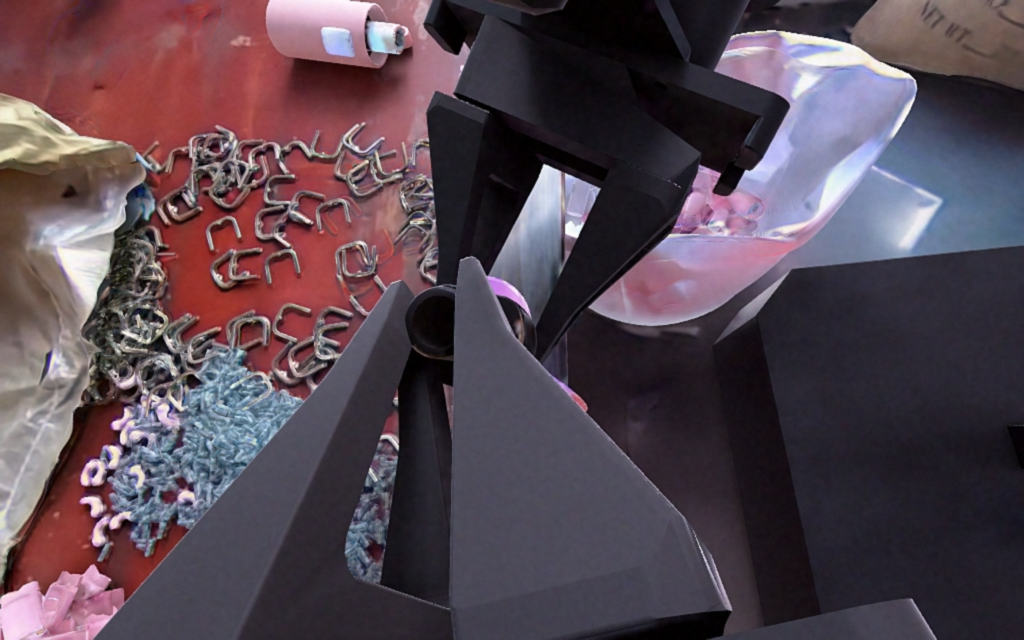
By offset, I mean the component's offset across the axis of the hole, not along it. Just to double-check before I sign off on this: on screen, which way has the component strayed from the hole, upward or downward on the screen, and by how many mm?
Downward, 7 mm

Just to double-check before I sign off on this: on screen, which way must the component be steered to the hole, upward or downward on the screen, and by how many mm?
Upward, 7 mm

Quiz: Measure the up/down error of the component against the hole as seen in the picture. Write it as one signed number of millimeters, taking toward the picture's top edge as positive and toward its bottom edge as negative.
-7 mm

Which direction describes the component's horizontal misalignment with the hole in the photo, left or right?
Right

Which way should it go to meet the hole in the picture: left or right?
Left

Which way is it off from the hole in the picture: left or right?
Right

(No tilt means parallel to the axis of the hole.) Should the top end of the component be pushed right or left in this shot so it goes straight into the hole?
Right.

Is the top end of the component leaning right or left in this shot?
Left.

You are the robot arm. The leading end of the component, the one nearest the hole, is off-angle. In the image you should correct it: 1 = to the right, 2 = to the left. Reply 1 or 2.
2

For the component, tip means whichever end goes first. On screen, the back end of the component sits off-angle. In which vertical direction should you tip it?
Up
